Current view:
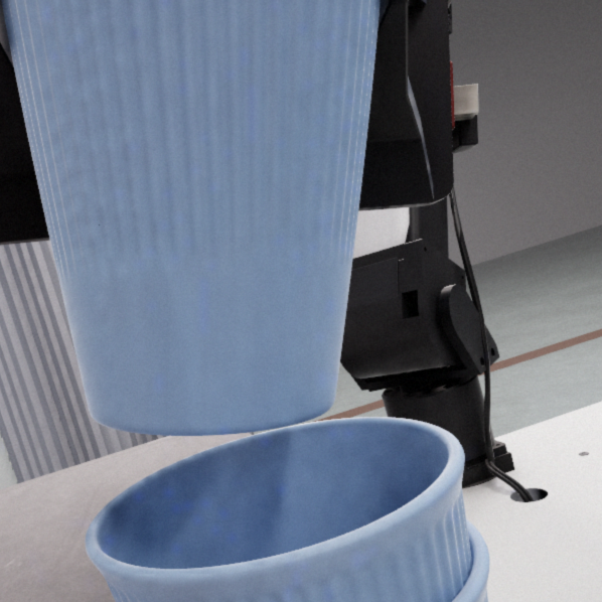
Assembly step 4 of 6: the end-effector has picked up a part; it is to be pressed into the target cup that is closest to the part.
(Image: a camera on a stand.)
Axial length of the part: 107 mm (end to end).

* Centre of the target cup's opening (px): [261, 480]
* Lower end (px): [210, 406]
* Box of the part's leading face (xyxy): [90, 384, 335, 437]
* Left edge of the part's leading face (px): [90, 413]
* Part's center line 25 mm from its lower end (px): [204, 297]
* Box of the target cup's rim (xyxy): [95, 420, 447, 567]
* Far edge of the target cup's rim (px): [246, 438]
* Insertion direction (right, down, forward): [0.29, 0.95, 0.14]
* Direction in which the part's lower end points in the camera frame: [0.07, 0.98, 0.18]
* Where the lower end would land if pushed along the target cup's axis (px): [231, 477]
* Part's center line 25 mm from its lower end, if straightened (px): [179, 302]

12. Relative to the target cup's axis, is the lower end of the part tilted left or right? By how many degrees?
Left, 13°

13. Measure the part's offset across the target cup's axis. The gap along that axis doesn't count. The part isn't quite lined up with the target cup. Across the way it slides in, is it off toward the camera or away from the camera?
away

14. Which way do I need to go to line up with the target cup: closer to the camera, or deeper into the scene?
Closer to the camera.

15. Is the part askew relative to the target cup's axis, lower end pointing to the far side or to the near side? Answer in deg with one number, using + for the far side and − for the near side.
1

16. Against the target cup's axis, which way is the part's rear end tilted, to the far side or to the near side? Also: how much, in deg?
Near side, 1°
